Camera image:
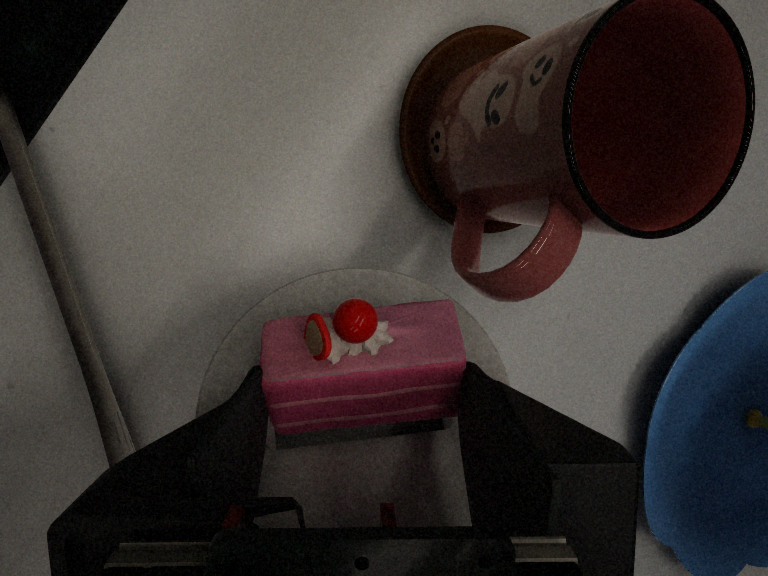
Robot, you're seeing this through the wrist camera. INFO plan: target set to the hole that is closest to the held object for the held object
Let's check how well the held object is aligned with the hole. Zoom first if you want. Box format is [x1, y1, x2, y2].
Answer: [220, 200, 550, 530]
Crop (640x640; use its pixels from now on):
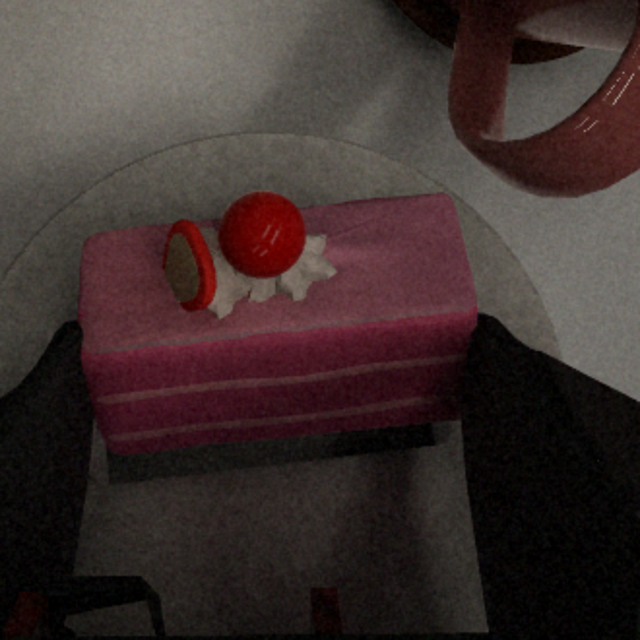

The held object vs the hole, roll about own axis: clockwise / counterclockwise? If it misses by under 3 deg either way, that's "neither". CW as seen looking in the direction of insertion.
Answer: neither

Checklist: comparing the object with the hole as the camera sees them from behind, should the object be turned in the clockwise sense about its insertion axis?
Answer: No

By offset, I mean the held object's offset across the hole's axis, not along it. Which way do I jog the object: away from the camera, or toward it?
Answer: toward

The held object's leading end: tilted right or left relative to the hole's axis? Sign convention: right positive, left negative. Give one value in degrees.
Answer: +2

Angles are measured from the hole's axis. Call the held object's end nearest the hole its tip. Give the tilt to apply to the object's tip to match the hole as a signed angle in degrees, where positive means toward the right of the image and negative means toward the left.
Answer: -2°

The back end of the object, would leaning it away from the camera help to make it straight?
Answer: No

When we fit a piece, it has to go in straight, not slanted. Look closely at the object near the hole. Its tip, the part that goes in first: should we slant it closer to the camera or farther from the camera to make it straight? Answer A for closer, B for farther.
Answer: B

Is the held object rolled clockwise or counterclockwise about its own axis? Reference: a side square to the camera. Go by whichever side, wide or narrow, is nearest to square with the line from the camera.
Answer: clockwise

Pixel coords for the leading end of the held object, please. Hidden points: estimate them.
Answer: (280, 374)

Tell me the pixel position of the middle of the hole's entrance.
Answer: (263, 388)

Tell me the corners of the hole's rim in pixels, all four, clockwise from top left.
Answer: (80, 340), (424, 292), (457, 441), (86, 498)

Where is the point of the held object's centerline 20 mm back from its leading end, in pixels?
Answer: (272, 317)

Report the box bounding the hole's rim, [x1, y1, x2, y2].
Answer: [80, 292, 457, 498]

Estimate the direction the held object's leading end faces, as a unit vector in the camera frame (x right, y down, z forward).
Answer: [0.04, 0.65, 0.76]

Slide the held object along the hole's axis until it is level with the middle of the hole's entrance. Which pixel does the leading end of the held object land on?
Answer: (281, 380)
